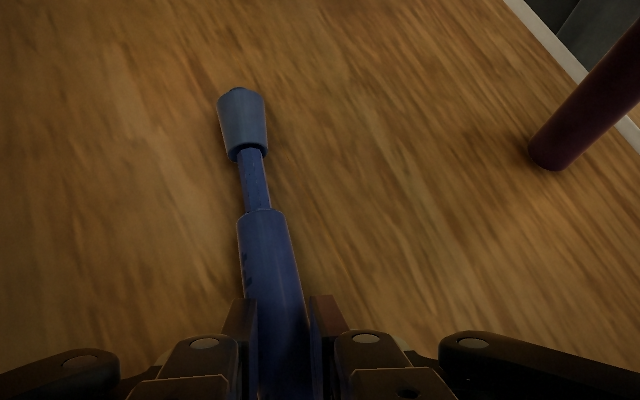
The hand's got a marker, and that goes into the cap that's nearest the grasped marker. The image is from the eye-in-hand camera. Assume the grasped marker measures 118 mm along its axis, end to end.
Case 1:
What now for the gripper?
It's lined up and straight, so push it straight in.
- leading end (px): (249, 154)
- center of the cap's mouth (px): (248, 153)
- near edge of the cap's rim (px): (246, 143)
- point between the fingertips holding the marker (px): (284, 332)
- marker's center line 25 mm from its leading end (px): (260, 216)
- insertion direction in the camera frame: [-0.20, -0.88, 0.43]
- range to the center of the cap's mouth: 16.2 cm
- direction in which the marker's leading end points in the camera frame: [-0.21, -0.87, 0.44]
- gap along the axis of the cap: 1.5 mm
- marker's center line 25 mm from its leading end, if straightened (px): (259, 216)
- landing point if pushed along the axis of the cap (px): (248, 151)
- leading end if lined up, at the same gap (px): (248, 157)
